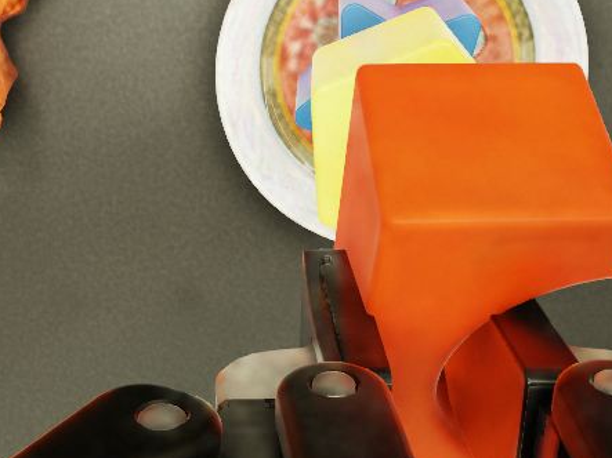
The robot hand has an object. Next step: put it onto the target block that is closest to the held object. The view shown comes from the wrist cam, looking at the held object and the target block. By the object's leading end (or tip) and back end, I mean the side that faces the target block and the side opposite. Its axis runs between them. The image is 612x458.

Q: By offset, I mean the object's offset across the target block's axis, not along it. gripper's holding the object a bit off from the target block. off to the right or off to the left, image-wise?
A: to the right
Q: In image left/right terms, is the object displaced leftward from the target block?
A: No
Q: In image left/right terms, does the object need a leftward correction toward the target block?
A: Yes
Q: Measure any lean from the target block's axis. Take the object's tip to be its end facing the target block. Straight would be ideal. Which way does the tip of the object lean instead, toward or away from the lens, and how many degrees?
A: Toward the lens, 27°
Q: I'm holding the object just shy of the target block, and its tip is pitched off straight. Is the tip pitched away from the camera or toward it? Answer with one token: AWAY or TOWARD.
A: TOWARD
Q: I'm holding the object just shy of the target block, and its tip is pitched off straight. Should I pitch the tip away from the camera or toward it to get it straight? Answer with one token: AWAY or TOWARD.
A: AWAY
